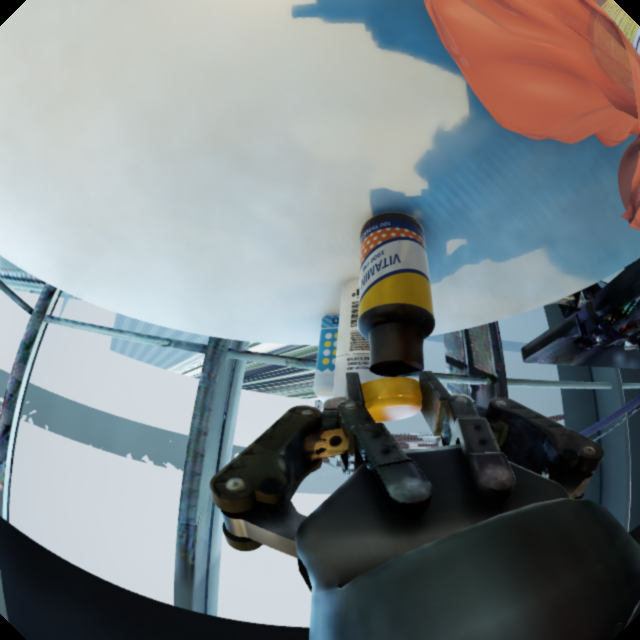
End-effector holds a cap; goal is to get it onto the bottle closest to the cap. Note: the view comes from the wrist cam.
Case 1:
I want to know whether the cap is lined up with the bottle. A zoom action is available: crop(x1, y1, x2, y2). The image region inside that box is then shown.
crop(310, 290, 450, 430)
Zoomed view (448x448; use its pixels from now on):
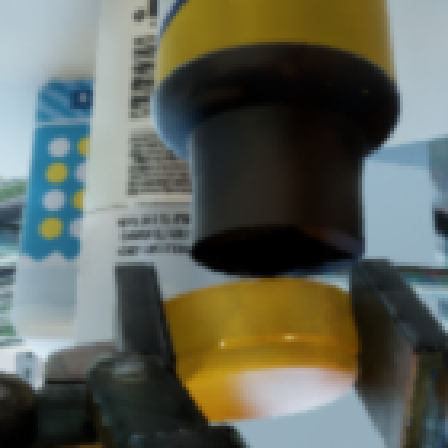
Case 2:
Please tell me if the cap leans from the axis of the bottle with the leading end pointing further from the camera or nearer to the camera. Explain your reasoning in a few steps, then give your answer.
If it were straight, the cap would be seen about 76° from end-on
It's seen about 71° from end-on
Its rear end leans 76 - 71 = 5° nearer to the camera, so its leading end points further from the camera
=> Further
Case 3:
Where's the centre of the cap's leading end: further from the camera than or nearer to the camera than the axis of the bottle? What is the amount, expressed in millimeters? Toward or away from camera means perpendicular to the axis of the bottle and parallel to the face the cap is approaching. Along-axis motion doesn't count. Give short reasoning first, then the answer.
Leading end at (245, 318), bottle at (277, 254)
Gap along the axis ≈ 9.6 mm
Pushed straight on, it lands at (247, 269)
Its miss has a component of 14.4 px further from the camera
Scale that way ≈ 1.61 px/mm
Offset = 14.4 / 1.61 = 8.9 mm
=> Further, 8.9 mm
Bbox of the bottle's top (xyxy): [188, 225, 365, 279]
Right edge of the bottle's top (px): (365, 254)
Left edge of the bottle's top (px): (188, 254)
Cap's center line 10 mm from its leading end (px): (251, 370)
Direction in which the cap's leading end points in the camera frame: [-0.01, -0.84, 0.54]
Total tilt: 9°
